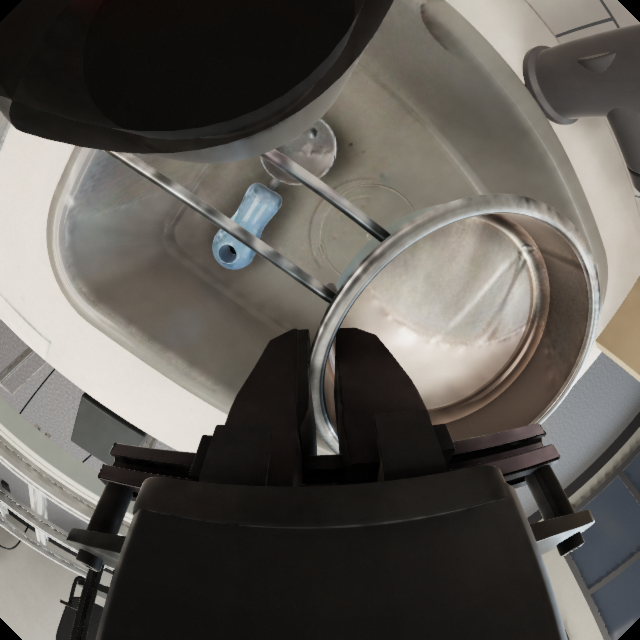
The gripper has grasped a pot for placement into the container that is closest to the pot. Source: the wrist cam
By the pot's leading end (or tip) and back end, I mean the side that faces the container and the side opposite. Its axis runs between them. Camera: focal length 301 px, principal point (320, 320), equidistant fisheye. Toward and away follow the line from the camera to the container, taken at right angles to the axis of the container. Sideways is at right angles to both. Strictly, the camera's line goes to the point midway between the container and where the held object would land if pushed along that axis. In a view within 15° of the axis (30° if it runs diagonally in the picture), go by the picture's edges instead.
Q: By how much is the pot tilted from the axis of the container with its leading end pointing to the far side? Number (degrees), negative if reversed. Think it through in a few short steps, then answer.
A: Leading end at (445, 328)
20 mm back along its center line: (470, 360)
If it were straight, that would be at (472, 358)
The difference has a component of 0.2 px to the near side
At about 2.18 px/mm, that's 0.2 / 2.18 = 0.1 mm
Its back end leans asin(0.1 / 20) = 0° that way
=> 0

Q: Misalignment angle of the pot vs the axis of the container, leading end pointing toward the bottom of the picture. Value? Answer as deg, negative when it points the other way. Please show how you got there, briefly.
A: Leading end at (445, 328)
20 mm back along its center line: (470, 360)
If it were straight, that would be at (472, 358)
The difference has a component of 3.4 px toward the bottom of the picture
At about 3.23 px/mm, that's 3.4 / 3.23 = 1.1 mm
Its back end leans asin(1.1 / 20) = 3° that way, so its leading end points toward the top of the picture
=> -3

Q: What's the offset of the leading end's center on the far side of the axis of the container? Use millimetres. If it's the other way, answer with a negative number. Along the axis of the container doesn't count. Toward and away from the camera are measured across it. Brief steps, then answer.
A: Leading end at (445, 328), container at (401, 268)
Gap along the axis ≈ 7.8 mm
Pushed straight in, it lands at (436, 319)
Its miss has a component of 60.2 px to the far side
Scale that way ≈ 2.37 px/mm
Offset = 60.2 / 2.37 = 25.4 mm
=> 25.4
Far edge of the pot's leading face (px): (496, 380)
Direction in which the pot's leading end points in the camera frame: [-0.05, -0.46, 0.89]
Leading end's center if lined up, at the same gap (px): (409, 275)
